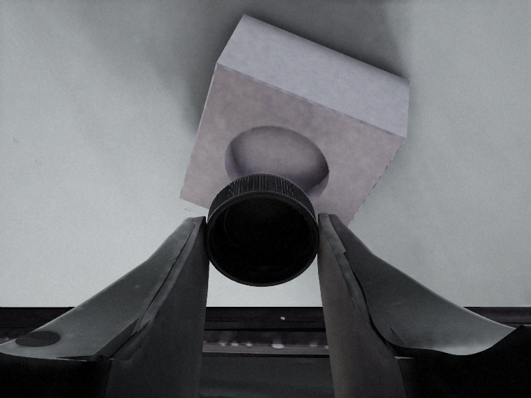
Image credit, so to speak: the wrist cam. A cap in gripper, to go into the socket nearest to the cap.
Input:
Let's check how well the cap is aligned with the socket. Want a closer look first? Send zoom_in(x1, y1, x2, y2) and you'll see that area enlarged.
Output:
zoom_in(180, 60, 410, 290)
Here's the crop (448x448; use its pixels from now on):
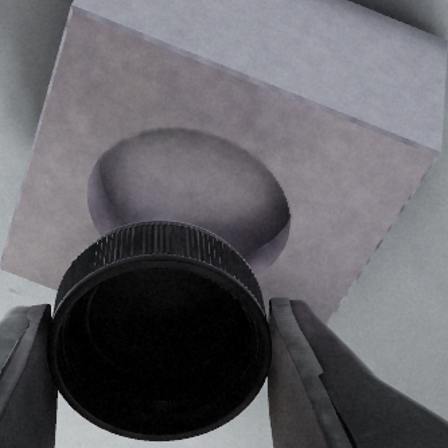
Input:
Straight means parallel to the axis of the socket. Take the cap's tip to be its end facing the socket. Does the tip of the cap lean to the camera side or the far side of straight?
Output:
It leans to the far side, by 15°.
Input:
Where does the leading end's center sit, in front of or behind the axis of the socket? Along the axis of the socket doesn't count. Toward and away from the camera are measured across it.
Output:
Behind
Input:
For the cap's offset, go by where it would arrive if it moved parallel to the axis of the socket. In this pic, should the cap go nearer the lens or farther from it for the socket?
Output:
Nearer
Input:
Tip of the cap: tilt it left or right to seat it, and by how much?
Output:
Right by 10°
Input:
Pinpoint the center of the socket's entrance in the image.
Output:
[186, 213]
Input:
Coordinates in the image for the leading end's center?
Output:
[159, 304]
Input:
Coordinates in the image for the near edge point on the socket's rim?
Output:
[212, 134]
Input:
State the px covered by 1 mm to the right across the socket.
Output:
6.4
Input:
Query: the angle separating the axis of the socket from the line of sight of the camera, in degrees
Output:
42
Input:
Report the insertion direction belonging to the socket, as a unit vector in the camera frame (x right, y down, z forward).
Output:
[0.22, -0.68, 0.70]
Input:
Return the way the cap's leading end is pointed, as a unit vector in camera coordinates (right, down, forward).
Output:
[-0.01, -0.52, 0.85]
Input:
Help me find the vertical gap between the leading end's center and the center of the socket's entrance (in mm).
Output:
18.7
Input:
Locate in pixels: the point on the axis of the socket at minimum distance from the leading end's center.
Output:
[160, 296]
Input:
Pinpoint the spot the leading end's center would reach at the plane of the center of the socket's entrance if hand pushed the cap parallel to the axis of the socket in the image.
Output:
[186, 220]
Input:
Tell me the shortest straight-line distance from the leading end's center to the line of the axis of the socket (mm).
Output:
1.6
